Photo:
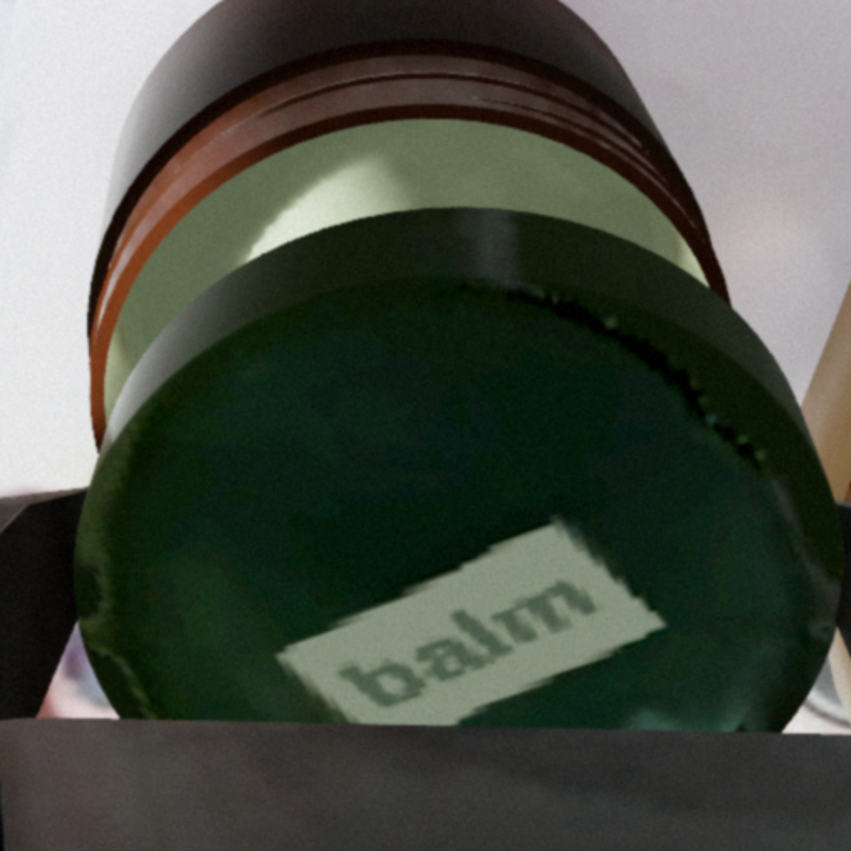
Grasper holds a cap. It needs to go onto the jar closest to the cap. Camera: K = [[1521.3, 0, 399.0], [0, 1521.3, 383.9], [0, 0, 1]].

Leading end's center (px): (454, 527)
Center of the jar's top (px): (417, 408)
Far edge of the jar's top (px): (459, 646)
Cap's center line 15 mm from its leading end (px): (457, 615)
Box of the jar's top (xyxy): [89, 105, 737, 649]
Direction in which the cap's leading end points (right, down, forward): [0.01, -0.54, 0.84]
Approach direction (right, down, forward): [-0.08, -0.54, 0.84]
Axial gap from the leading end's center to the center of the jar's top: 6.4 mm
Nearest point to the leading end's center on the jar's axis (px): (423, 440)
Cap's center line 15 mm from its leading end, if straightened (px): (469, 615)
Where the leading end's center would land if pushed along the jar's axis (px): (448, 494)
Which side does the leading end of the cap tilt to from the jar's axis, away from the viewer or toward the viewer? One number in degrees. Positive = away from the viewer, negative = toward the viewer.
1
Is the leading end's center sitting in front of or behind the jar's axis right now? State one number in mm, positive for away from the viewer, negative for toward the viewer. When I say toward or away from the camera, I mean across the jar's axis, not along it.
12.7
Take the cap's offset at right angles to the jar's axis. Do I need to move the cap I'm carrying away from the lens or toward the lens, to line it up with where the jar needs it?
I need to move it toward the lens.
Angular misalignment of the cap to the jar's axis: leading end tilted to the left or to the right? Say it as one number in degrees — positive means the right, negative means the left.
5
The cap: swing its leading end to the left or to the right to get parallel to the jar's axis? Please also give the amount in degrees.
Left, 5°
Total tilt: 5°
